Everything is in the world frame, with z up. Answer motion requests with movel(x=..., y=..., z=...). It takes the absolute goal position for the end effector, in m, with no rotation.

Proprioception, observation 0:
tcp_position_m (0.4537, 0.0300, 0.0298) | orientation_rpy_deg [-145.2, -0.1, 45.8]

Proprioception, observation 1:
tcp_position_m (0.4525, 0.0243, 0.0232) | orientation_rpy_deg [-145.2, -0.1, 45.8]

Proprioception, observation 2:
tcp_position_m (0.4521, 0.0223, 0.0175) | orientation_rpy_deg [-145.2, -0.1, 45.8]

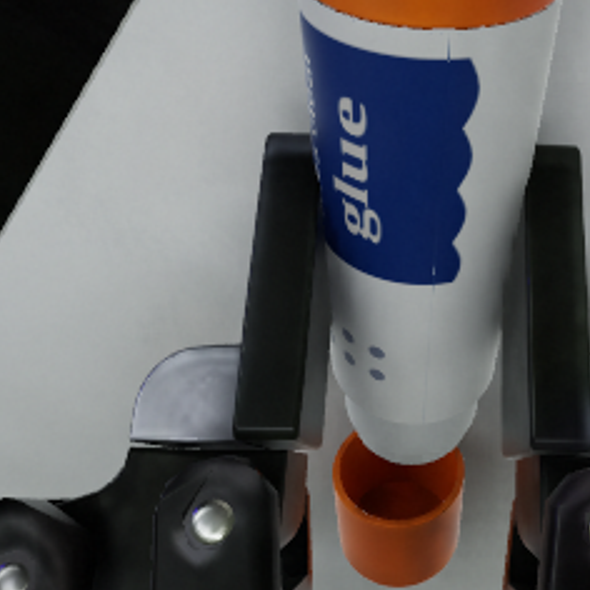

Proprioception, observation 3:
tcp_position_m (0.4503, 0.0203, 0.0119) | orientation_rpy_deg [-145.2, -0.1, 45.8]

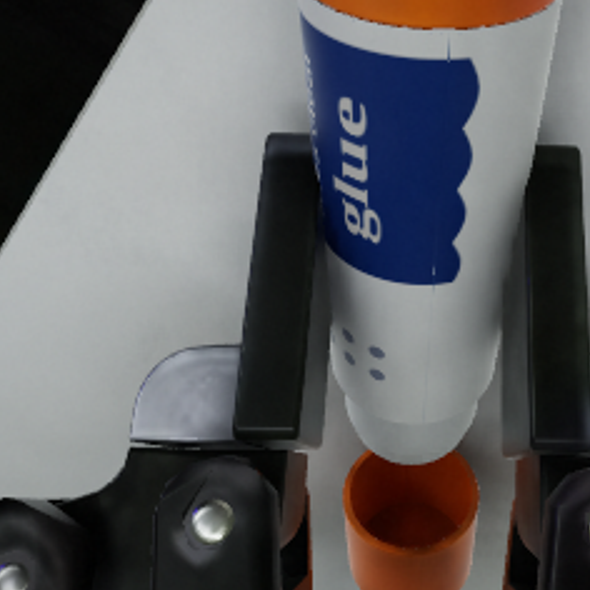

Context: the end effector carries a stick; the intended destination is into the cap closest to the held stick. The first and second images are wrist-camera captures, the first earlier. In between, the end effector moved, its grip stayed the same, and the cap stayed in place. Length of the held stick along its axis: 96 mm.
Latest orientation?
[-145.2, -0.1, 45.8]

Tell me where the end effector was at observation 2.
(0.4521, 0.0223, 0.0175)

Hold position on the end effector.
movel(x=0.4503, y=0.0203, z=0.0119)
